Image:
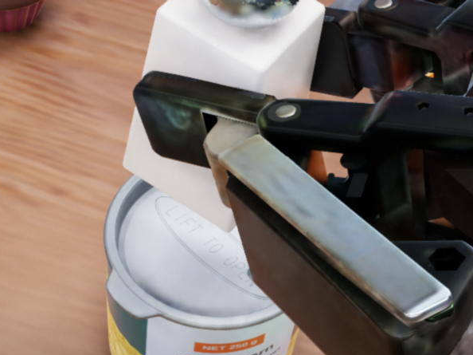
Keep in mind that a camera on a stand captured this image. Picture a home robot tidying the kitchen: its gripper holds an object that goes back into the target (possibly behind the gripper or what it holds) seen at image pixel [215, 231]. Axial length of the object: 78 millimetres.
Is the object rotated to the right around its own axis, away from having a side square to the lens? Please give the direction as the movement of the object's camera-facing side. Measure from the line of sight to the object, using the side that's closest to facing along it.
no
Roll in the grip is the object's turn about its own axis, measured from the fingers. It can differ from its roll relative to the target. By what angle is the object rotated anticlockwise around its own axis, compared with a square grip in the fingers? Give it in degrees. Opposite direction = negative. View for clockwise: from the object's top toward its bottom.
0
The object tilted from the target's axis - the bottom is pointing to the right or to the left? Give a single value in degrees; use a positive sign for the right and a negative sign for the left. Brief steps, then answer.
Bottom at (211, 161)
50 mm back along its center line: (238, 27)
If it were straight, that would be at (225, 22)
The difference has a component of 13.5 px to the right
At about 4.3 px/mm, that's 13.5 / 4.3 = 3.1 mm
Its top leans asin(3.1 / 50) = 4° that way, so its bottom points to the left
So: -4
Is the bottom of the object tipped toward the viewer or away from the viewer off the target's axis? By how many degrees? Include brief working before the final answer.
If it were straight, the object would be seen about 41° from end-on
It's seen about 40° from end-on
Its top leans 41 - 40 = 1° toward the viewer, so its bottom points away from the viewer
So: away, 1 degree
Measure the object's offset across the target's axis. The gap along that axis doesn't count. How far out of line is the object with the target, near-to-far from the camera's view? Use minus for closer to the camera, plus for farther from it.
-2.2 mm
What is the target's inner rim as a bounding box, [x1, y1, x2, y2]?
[116, 156, 313, 316]
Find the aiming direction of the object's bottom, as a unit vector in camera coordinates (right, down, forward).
[-0.16, 0.60, 0.78]
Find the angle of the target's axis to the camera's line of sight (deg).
37 degrees
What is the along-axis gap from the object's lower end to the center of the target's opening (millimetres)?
33.8 mm
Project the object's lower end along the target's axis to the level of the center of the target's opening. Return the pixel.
(203, 235)
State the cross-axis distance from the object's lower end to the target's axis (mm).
3.9 mm
